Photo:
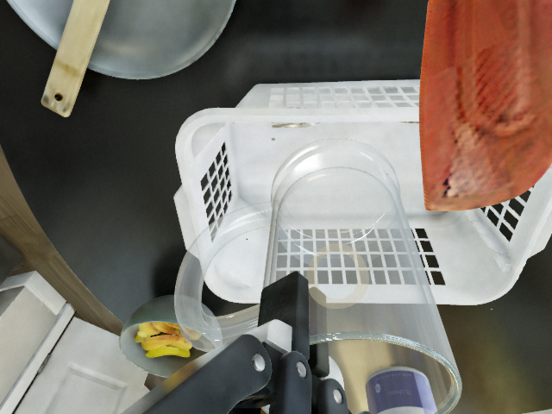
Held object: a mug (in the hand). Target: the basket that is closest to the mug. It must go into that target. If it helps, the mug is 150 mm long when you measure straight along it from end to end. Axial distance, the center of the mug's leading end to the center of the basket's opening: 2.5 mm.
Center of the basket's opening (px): [363, 225]

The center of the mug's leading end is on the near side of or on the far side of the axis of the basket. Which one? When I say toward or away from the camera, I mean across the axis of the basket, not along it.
Near side

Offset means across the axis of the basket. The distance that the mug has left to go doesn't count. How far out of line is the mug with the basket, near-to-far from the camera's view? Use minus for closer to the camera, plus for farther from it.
-37 mm
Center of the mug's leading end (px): [333, 193]
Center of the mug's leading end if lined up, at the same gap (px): [363, 227]

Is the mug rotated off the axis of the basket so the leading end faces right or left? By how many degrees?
Right, 1°
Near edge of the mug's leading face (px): [322, 138]
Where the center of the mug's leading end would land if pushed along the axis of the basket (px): [333, 191]
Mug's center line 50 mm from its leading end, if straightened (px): [339, 236]
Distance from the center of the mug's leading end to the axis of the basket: 42 mm
